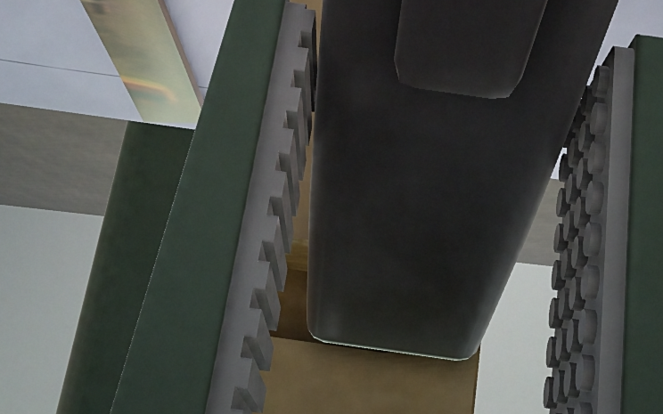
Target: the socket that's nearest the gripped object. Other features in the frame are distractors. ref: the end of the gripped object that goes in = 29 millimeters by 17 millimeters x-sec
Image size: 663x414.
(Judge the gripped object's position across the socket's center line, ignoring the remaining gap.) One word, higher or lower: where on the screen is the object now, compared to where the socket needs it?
lower

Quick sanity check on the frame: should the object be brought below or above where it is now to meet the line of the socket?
Above

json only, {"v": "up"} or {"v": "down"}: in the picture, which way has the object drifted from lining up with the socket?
{"v": "down"}

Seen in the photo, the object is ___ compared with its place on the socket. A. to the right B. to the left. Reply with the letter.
A

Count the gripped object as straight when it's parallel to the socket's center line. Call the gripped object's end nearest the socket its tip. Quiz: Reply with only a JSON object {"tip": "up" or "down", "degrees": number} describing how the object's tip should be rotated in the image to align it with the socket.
{"tip": "up", "degrees": 12}

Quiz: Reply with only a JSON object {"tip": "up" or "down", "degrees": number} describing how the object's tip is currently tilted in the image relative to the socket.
{"tip": "down", "degrees": 12}

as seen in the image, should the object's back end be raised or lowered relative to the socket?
it should be lowered.
